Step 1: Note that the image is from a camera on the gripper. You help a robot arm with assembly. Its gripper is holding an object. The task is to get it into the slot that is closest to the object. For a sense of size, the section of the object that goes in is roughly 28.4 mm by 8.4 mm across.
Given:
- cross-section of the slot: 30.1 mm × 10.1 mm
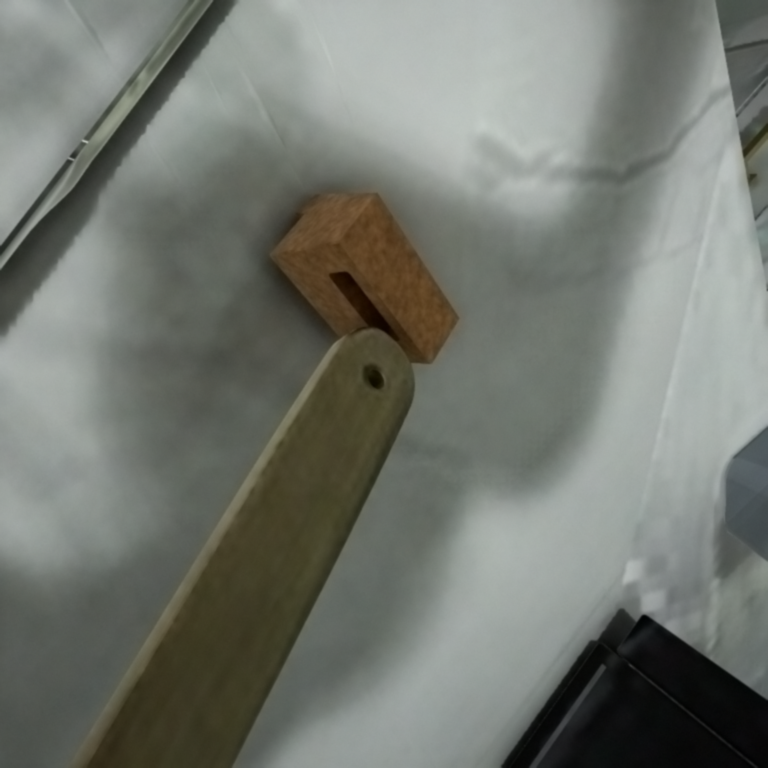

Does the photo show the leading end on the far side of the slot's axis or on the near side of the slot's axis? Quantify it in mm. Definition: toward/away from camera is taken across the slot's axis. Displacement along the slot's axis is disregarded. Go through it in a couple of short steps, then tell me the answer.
Leading end at (388, 346), slot at (365, 308)
Gap along the axis ≈ 5.5 mm
Pushed straight in, it lands at (396, 333)
Its miss has a component of 2.2 px to the far side
Scale that way ≈ 1.52 px/mm
Offset = 2.2 / 1.52 = 1.4 mm
=> far side, 1.4 mm
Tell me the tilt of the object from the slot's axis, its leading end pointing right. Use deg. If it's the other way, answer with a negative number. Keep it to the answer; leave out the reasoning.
-2
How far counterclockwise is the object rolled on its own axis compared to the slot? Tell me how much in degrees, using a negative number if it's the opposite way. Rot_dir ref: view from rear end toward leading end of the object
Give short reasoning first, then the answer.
Across its leading end, its midline runs from (373, 330) to (403, 361)
Matched to the slot, that would run from (377, 328) to (398, 363)
So it's rolled about 16° counterclockwise
=> 16
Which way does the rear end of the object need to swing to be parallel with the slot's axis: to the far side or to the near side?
far side
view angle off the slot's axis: 61°
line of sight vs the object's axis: 44°
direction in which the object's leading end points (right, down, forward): [0.34, -0.65, 0.68]
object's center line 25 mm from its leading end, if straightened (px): (346, 409)
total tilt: 20°
